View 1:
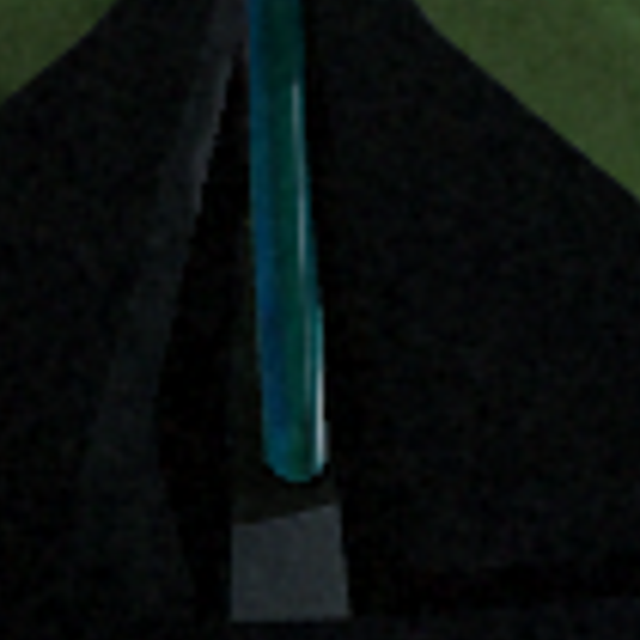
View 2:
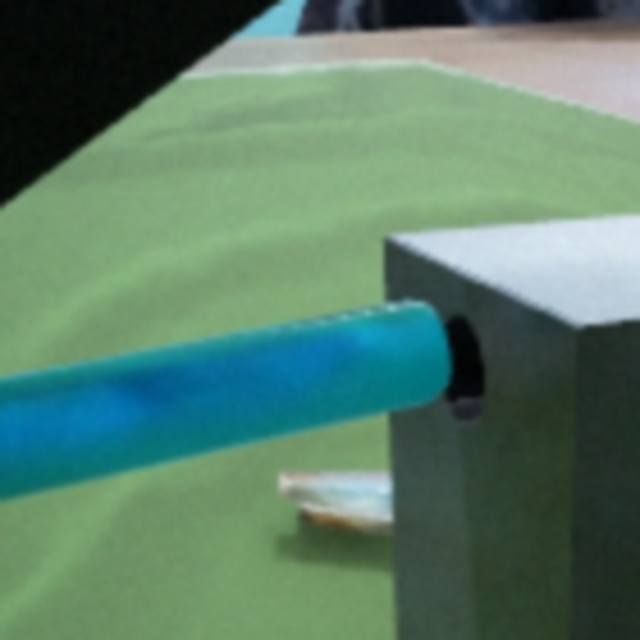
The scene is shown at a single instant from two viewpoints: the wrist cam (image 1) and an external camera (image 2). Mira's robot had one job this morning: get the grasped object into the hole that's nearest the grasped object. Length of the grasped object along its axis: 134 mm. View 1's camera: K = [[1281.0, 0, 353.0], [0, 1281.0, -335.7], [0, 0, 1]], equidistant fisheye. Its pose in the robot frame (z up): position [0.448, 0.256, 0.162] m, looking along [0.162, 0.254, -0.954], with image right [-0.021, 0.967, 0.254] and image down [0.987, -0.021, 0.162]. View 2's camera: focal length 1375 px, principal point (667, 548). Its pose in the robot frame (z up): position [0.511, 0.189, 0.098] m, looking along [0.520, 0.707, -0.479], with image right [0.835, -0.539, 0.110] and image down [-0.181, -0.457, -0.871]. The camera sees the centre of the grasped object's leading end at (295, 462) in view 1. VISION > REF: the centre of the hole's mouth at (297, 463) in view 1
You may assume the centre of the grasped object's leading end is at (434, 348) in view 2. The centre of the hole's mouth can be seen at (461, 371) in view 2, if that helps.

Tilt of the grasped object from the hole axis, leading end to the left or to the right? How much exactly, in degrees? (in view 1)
0 degrees

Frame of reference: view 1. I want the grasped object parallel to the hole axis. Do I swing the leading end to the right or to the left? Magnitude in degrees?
0 degrees

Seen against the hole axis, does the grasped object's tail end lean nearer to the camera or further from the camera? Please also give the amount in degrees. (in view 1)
5 degrees further

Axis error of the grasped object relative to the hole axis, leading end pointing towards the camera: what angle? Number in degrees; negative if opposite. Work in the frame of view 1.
5

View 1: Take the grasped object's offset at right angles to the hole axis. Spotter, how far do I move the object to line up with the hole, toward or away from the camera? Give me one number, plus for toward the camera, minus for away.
-2.6 mm

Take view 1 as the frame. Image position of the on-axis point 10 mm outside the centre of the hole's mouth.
(294, 401)

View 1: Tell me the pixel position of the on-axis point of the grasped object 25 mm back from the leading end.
(286, 278)

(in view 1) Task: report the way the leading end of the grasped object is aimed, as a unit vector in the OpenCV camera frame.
[0.02, 1.00, 0.08]

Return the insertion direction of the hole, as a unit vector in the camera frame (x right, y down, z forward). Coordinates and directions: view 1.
[0.02, 0.99, 0.17]

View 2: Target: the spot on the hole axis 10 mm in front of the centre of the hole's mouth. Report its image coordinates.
(339, 388)

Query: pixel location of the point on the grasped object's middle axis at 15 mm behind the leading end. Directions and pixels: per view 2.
(236, 390)

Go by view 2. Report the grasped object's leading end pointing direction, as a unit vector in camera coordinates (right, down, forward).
[0.83, -0.27, 0.48]

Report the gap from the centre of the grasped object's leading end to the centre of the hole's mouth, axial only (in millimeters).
2.7

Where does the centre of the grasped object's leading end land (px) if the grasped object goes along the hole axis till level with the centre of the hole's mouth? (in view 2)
(467, 344)

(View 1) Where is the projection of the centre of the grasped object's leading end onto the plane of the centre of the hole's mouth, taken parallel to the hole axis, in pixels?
(296, 479)
